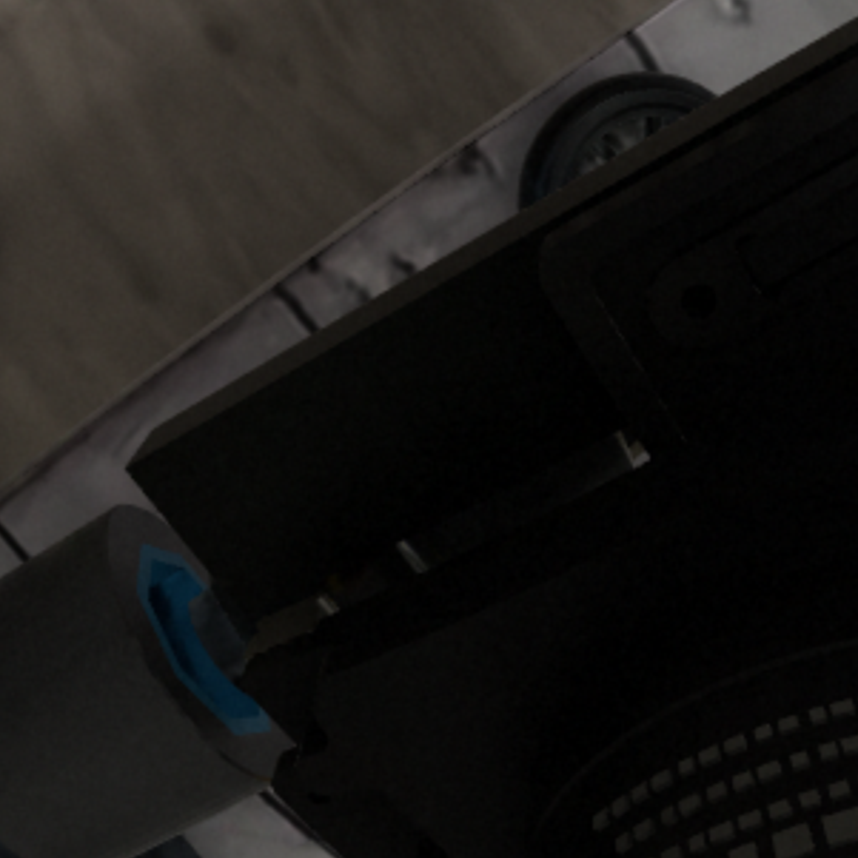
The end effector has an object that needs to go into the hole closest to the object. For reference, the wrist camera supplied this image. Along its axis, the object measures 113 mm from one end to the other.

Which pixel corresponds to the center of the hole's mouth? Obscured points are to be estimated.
(205, 639)
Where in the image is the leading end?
(227, 649)
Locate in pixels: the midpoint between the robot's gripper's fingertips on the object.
(525, 457)
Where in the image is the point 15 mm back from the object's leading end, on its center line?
(294, 601)
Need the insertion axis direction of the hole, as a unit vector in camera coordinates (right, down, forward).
[-0.84, 0.53, -0.12]
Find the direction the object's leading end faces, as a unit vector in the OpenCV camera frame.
[-0.79, 0.58, -0.17]
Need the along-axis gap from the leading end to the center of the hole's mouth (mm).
2.4 mm
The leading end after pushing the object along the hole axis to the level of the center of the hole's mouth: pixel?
(215, 655)
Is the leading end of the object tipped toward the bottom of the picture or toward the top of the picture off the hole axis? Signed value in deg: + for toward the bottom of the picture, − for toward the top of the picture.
+5
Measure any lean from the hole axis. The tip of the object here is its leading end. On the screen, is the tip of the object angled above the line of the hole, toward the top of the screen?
No
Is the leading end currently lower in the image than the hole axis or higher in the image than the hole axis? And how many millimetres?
Lower, 3.4 mm
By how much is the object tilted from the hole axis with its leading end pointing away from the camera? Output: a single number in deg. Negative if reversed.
-2
